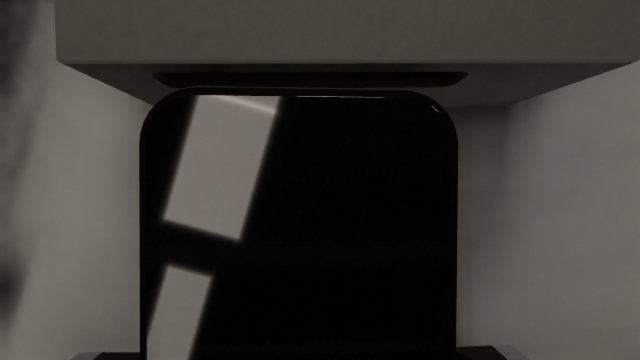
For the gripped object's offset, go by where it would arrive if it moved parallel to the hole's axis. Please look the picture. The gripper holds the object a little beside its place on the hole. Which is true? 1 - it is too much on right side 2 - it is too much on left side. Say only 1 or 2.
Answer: 2
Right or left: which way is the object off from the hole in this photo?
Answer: It's off to the left.
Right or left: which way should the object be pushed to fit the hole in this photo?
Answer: It should be pushed to the right.
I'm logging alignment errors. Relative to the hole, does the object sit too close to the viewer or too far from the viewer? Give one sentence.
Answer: It sits too close to the viewer.
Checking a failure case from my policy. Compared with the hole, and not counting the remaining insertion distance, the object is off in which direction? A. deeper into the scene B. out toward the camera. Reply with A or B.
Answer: B
